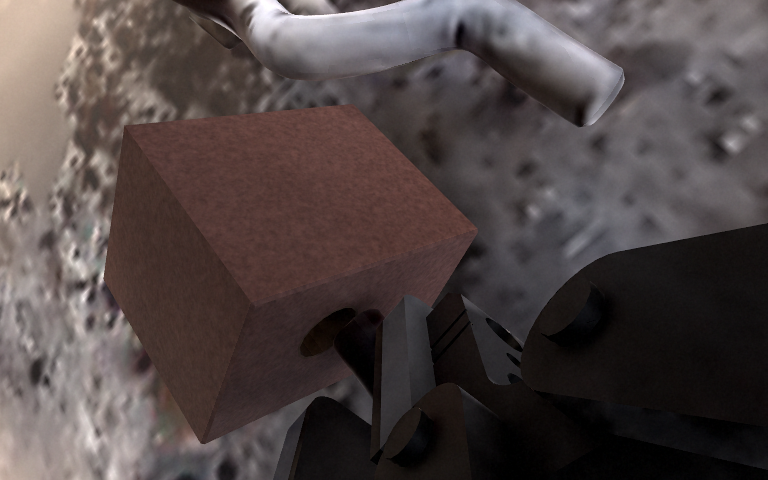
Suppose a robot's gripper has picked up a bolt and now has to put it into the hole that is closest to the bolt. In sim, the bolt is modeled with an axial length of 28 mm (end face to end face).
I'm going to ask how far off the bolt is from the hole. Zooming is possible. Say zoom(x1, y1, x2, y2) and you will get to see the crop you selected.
zoom(280, 240, 440, 400)
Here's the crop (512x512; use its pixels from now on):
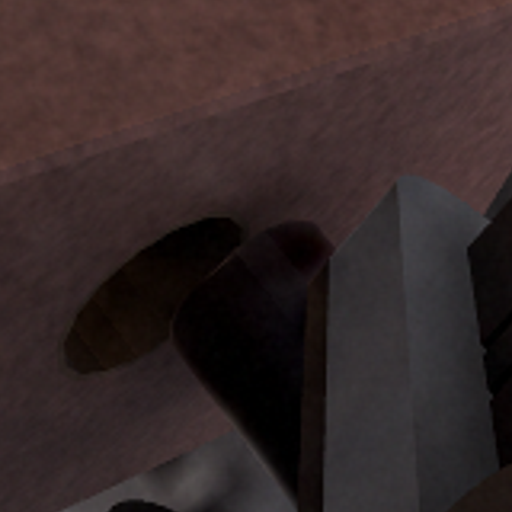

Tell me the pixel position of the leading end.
(243, 281)

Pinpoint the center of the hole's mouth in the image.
(154, 296)

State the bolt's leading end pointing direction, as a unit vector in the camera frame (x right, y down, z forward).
[-0.59, -0.69, 0.42]

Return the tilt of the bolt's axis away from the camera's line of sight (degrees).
69.7°

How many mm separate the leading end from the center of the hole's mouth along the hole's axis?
0.6 mm

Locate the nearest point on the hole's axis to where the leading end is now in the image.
(161, 305)

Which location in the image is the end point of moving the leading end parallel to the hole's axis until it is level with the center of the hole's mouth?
(236, 273)

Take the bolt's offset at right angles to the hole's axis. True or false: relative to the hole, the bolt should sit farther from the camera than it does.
False

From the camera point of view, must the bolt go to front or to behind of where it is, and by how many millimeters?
To front, 4.7 mm

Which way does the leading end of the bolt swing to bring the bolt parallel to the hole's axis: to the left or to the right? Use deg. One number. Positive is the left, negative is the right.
0.9
